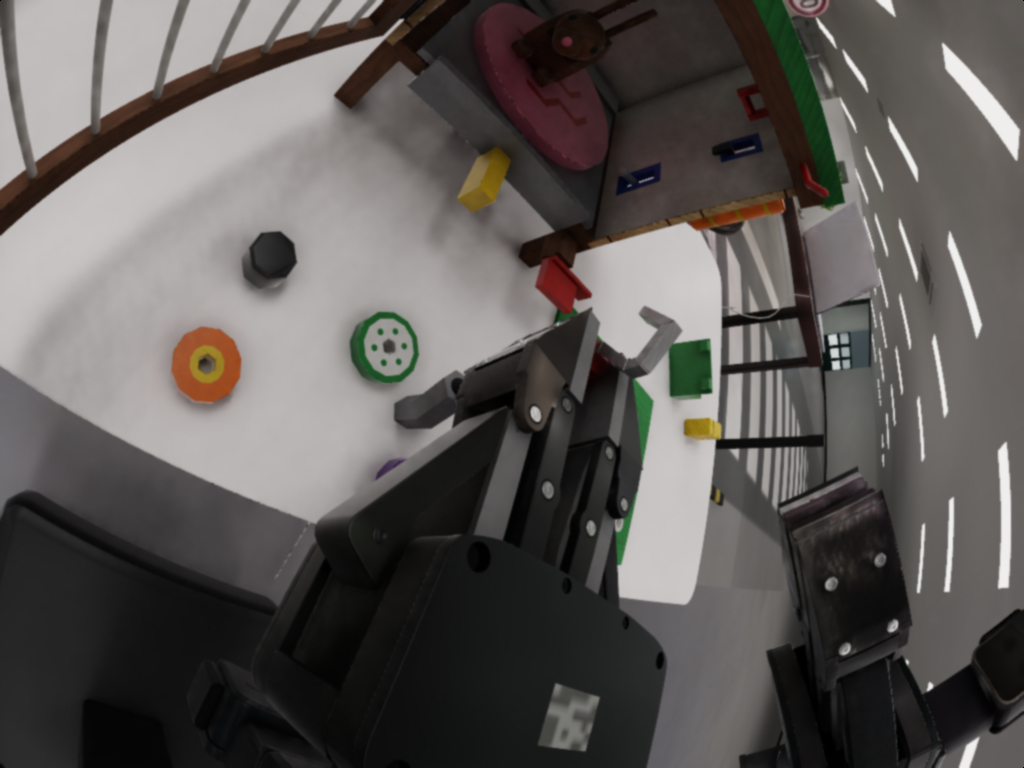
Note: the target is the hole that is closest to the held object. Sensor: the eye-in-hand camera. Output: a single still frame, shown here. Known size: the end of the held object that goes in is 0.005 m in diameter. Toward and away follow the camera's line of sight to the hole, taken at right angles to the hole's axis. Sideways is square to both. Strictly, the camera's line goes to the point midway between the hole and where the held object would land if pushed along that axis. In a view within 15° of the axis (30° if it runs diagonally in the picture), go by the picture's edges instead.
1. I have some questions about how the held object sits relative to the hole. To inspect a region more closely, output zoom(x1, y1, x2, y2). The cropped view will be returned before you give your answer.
zoom(420, 360, 520, 460)
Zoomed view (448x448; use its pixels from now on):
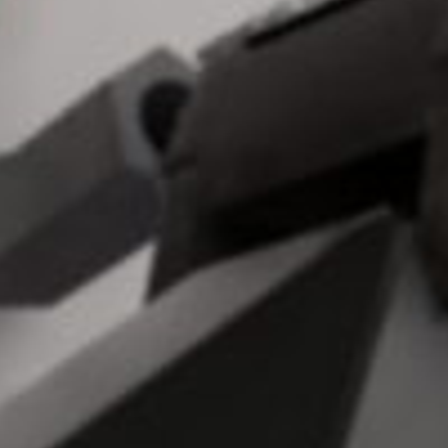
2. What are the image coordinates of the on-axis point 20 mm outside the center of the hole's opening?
(303, 39)
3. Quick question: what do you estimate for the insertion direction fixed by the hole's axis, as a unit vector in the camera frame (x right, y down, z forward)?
[-0.66, 0.42, 0.62]
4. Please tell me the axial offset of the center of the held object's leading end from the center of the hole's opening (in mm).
2.1
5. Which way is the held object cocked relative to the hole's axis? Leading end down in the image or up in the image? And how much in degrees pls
Hard to tell from this view: probably between 23° up and 7° down. A closer look or another angle would help.
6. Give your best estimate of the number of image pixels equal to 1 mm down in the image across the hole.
9.8
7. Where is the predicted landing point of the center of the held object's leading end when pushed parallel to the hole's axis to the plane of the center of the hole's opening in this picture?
(154, 199)
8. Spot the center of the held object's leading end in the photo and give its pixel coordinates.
(166, 190)
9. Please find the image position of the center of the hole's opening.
(181, 125)
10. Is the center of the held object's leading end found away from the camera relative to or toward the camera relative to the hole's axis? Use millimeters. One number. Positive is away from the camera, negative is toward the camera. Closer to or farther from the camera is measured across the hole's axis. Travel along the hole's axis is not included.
-9.1
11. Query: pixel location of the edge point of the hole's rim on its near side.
(151, 146)
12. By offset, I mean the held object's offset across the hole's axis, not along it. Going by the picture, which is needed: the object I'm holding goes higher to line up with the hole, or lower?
higher
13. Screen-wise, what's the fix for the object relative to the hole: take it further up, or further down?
Take it further up on the screen.
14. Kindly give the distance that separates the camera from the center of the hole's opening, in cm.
20.2 cm
